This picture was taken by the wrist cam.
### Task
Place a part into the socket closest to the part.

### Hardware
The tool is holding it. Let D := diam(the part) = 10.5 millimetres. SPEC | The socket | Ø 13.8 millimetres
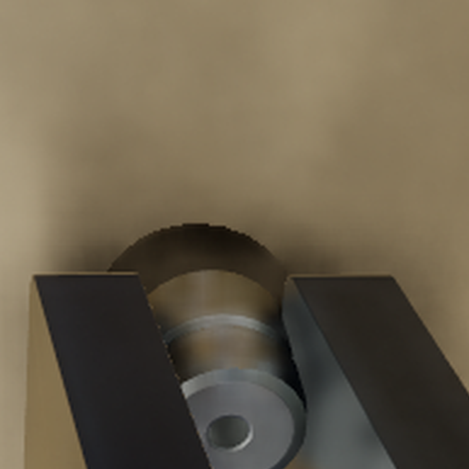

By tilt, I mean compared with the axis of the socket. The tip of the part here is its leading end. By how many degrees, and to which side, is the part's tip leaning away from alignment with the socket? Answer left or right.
8 degrees, left
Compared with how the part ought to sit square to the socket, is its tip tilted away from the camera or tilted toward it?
Toward it
